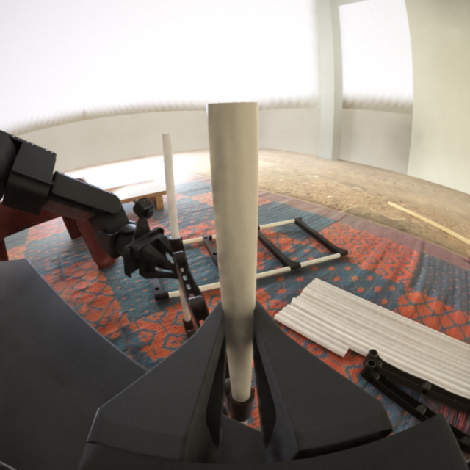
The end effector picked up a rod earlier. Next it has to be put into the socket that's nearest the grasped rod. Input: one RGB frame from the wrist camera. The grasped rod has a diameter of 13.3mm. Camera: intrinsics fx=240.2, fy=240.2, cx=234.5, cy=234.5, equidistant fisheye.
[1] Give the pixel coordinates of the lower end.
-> [241, 393]
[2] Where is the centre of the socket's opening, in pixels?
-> [241, 395]
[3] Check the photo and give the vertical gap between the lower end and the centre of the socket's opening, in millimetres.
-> 1.7 mm
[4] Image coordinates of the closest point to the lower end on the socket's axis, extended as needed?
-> [241, 394]
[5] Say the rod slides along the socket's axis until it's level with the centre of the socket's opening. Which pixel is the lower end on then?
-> [241, 394]
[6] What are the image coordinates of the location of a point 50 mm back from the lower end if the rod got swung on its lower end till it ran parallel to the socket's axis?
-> [241, 356]
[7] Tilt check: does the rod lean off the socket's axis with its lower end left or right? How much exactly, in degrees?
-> Right, 1°
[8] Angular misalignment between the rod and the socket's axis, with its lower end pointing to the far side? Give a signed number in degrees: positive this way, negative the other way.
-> 7
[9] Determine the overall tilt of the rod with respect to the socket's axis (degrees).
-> 7°
